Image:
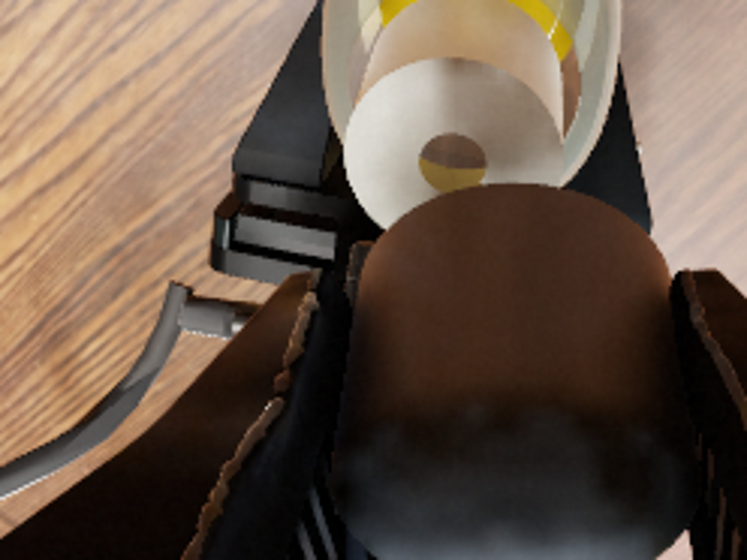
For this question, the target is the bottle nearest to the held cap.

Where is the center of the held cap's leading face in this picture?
(516, 307)

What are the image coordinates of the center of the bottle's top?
(452, 163)

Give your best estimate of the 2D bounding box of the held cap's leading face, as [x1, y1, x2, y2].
[359, 182, 673, 409]

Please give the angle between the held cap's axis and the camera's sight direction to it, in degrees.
43

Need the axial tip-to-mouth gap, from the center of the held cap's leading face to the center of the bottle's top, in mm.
21.2

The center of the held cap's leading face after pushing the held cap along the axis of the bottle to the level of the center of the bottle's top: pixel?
(517, 207)

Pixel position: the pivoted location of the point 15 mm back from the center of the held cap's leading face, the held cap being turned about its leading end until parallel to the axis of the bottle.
(515, 399)

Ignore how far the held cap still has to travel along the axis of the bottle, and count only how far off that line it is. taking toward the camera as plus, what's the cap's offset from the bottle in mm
-5.2 mm

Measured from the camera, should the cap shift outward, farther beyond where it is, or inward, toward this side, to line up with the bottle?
Inward

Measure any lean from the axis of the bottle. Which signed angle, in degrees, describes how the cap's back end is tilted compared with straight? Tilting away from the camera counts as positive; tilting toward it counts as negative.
+8°
